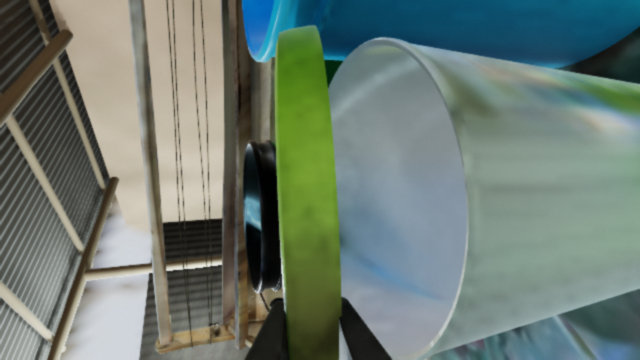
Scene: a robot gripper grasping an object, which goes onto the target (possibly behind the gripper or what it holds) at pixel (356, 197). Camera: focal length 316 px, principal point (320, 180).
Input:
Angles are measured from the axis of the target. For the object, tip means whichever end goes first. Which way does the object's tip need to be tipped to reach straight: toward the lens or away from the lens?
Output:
Away from the lens, by 15°.

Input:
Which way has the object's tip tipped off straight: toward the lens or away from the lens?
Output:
Toward the lens, by 15°.

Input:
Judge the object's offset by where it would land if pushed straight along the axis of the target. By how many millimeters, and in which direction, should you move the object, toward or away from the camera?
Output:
2 mm away from the camera
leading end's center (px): (318, 203)
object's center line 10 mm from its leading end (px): (295, 204)
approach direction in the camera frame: [0.94, -0.03, 0.33]
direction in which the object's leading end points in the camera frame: [1.00, -0.05, 0.07]
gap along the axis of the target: 19 mm
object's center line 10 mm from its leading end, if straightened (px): (296, 204)
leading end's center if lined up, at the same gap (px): (316, 200)
